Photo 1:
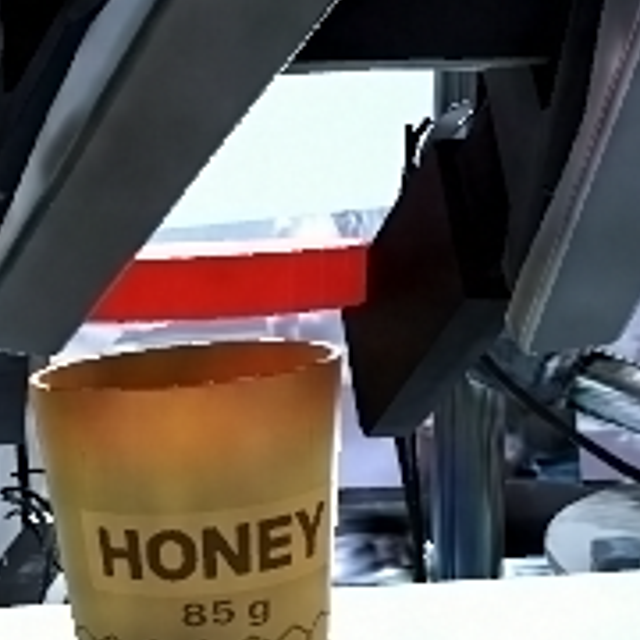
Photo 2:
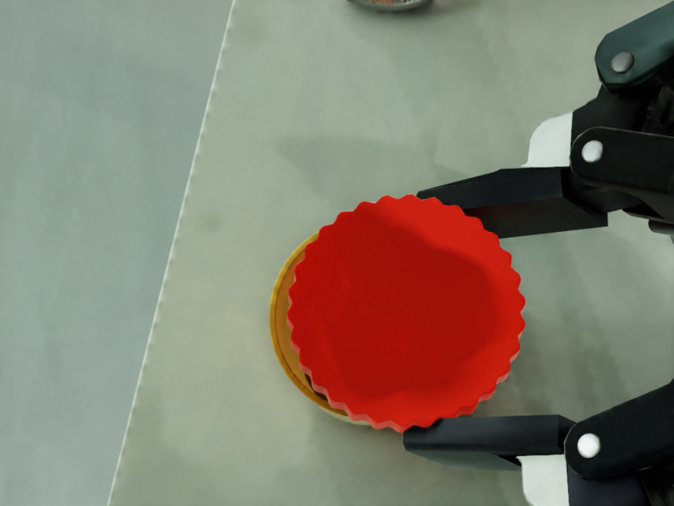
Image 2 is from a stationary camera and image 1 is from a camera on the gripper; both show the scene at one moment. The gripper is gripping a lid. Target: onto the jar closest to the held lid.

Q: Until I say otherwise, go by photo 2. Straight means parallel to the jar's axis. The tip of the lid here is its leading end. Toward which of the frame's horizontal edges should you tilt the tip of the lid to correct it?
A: Toward the top edge
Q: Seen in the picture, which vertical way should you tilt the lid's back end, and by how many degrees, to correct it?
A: Down, 3°
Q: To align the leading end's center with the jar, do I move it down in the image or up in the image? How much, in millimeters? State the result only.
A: 1.6 mm up
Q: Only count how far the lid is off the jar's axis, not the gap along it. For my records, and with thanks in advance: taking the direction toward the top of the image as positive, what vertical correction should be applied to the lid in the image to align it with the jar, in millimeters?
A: +1.6 mm
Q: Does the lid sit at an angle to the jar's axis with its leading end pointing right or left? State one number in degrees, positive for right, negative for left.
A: 0
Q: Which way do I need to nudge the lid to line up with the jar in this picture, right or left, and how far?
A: Left, 6.9 mm
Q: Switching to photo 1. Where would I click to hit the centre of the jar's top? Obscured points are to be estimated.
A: (180, 361)
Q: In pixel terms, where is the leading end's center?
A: (178, 305)
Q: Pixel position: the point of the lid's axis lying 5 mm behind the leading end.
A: (178, 269)
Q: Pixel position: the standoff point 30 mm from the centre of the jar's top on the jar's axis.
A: (167, 149)
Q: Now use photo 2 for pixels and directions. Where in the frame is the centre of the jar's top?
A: (371, 316)
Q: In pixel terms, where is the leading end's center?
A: (404, 316)
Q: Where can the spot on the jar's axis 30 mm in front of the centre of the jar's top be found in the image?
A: (375, 289)
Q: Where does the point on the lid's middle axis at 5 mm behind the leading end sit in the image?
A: (405, 310)
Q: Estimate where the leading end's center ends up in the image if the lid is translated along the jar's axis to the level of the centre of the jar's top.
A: (403, 323)
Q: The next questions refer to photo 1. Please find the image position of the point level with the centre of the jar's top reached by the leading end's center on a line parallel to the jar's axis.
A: (182, 368)
